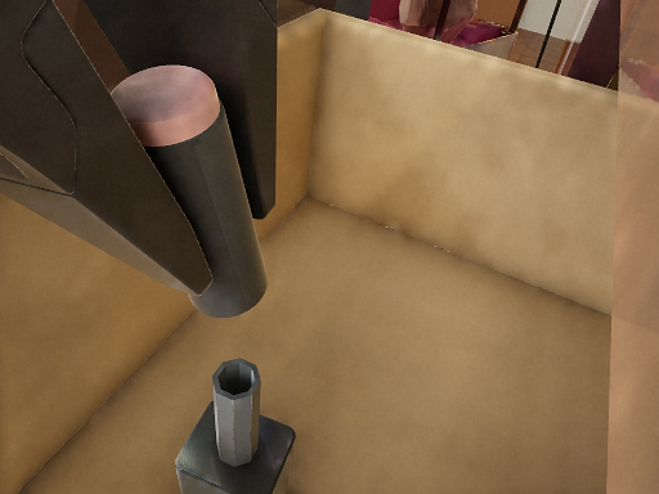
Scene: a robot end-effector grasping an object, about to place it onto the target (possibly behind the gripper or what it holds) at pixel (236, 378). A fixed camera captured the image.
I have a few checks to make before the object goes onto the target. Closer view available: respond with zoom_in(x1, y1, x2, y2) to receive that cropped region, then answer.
zoom_in(0, 20, 410, 430)
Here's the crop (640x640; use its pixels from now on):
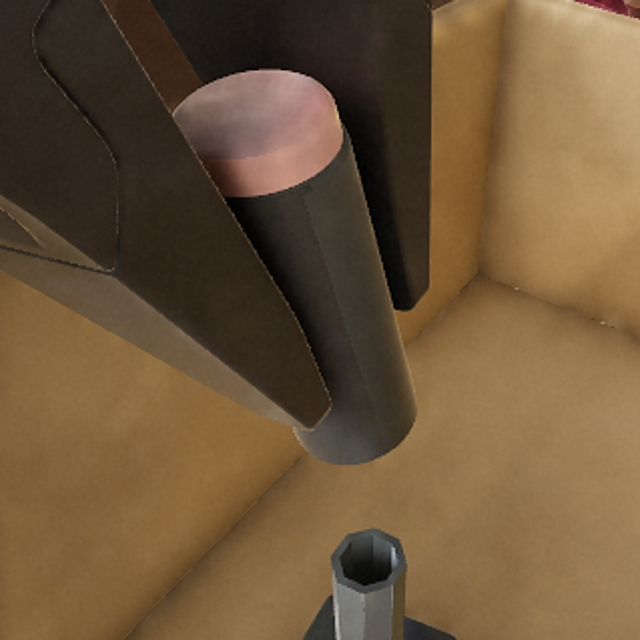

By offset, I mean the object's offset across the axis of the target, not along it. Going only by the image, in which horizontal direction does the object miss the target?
Leftward

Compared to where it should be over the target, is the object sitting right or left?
left

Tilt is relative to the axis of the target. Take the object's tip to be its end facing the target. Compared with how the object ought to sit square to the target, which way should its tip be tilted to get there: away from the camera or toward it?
Toward it

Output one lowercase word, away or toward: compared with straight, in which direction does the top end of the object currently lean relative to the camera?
toward

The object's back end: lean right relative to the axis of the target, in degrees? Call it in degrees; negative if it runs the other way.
-11

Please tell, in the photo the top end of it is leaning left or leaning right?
left
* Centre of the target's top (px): (368, 559)
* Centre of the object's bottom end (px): (356, 412)
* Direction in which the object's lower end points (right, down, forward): [0.05, 0.64, 0.77]

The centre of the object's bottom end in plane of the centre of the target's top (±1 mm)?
No
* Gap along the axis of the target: 36.1 mm
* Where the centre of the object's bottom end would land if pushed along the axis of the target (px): (360, 557)
